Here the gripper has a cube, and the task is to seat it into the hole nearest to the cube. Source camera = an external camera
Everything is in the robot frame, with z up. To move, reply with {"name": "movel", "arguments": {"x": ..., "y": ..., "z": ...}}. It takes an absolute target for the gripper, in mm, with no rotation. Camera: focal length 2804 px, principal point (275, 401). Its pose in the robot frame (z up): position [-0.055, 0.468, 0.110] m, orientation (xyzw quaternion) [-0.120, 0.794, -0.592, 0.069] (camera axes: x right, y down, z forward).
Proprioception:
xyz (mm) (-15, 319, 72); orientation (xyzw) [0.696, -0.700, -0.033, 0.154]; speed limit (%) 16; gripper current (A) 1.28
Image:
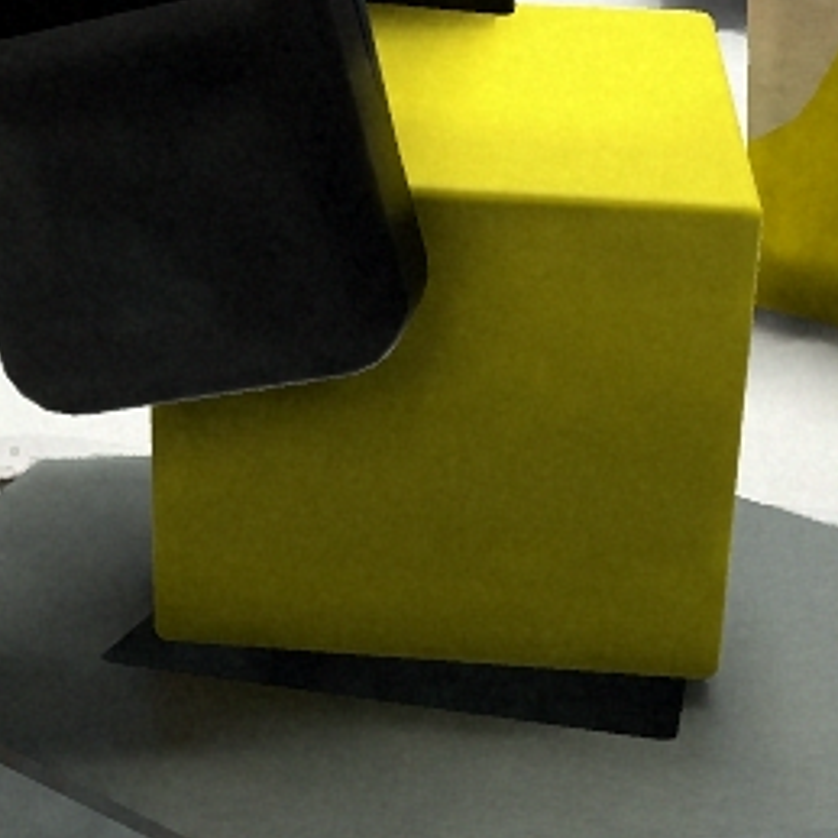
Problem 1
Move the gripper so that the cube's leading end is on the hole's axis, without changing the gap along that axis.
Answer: {"name": "movel", "arguments": {"x": -15, "y": 322, "z": 72}}
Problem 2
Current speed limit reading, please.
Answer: 16%
